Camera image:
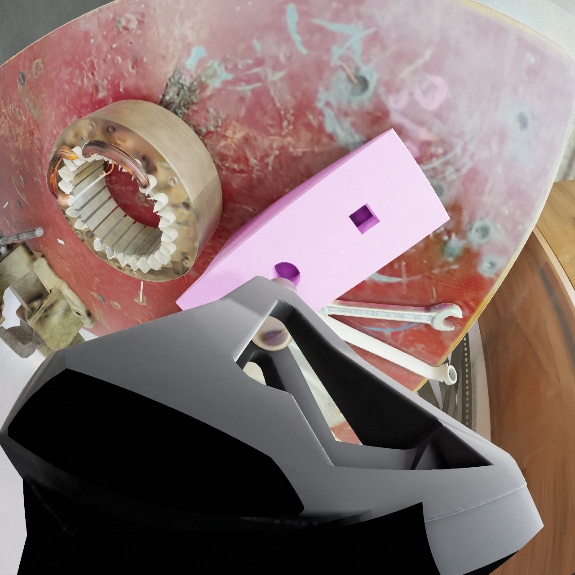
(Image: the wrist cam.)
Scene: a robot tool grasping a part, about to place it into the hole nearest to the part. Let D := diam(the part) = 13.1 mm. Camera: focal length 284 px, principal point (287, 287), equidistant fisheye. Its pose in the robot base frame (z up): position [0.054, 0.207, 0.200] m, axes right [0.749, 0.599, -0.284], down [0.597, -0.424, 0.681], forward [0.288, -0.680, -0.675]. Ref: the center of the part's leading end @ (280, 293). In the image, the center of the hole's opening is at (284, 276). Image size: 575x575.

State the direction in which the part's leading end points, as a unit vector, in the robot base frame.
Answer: [0.08, -0.40, -0.91]
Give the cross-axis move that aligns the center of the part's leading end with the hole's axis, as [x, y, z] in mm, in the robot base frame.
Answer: [1.7, -3.3, 1.6]
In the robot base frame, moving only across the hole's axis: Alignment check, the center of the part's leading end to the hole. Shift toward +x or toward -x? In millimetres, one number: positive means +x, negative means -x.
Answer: 1.7
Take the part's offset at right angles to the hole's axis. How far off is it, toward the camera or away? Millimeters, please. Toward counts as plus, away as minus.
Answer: +4.0 mm
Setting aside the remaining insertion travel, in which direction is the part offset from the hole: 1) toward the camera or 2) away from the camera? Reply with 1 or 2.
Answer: 1
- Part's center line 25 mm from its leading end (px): (271, 329)
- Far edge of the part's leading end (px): (275, 308)
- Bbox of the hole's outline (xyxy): [269, 262, 300, 290]
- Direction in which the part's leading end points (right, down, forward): [0.08, -0.40, 0.91]
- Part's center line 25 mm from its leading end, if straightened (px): (270, 328)
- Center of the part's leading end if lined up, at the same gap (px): (277, 302)
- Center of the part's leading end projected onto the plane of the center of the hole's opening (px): (287, 269)
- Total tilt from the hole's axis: 1 degree
